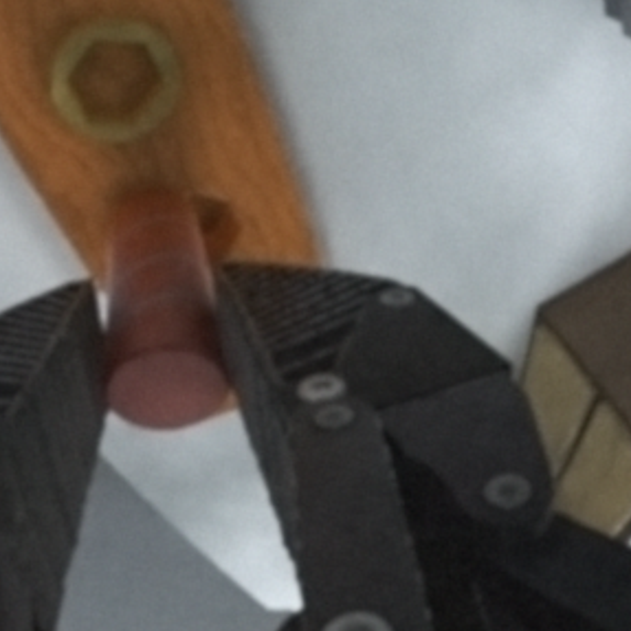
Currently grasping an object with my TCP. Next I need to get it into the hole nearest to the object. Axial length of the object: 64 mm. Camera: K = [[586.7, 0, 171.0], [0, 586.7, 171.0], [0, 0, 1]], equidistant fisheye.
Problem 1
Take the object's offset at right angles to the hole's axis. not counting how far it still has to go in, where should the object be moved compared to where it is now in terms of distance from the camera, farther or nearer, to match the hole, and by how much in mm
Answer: farther, 9.0 mm
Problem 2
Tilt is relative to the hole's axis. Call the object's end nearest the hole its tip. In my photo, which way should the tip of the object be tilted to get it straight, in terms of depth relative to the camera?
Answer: Toward the camera
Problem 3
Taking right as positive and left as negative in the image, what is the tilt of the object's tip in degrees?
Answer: 4°
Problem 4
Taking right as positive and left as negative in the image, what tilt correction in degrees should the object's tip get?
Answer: -4°
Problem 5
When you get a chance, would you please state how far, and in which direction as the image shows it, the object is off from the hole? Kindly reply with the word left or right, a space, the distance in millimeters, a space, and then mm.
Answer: left 10.2 mm
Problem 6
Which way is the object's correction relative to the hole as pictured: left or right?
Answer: Right
